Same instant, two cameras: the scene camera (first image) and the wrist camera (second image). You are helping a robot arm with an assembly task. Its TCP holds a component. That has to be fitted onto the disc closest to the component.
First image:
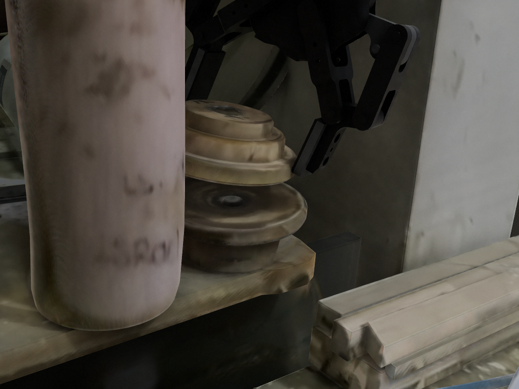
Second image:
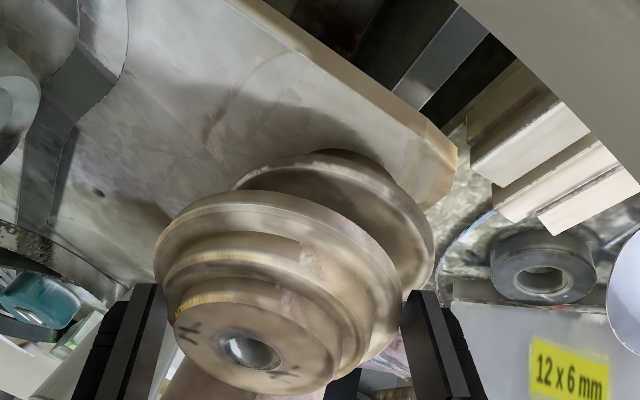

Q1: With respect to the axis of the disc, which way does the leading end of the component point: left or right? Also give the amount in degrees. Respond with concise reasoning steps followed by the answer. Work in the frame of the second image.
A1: Leading end at [280, 283]
30 mm back along its center line: [256, 351]
If it were straight, that would be at [250, 354]
The difference has a component of 4.7 px right
At about 2.9 px/mm, that's 4.7 / 2.9 = 1.6 mm
Its back end leans asin(1.6 / 30) = 3° that way, so its leading end points left
Answer: Left, 3 degrees
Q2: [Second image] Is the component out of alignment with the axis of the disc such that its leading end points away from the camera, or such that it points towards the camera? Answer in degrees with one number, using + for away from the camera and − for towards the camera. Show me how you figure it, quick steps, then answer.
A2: If it were straight, the component would be seen about 59° from end-on
It's seen about 53° from end-on
Its back end leans 59 - 53 = 6° towards the camera, so its leading end points away from the camera
Answer: 6
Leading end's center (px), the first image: [220, 160]
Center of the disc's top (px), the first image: [233, 197]
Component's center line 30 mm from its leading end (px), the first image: [227, 114]
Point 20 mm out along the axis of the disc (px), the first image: [234, 168]
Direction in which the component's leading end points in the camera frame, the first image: [-0.17, 0.93, 0.32]
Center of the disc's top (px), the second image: [322, 251]
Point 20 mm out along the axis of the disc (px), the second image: [308, 288]
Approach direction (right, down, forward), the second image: [0.27, -0.66, 0.70]
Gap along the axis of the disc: 22.3 mm
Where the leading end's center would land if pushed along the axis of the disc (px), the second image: [297, 242]
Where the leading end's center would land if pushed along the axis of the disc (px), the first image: [218, 193]
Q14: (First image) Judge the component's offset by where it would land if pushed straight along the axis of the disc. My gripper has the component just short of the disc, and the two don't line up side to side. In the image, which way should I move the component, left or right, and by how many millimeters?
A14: Right, 9.2 mm
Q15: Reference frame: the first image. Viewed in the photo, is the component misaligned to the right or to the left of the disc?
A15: Left
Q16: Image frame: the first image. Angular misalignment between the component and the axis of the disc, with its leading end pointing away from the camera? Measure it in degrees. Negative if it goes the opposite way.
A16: -3
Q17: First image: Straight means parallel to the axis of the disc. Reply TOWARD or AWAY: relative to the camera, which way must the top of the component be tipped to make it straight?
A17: TOWARD
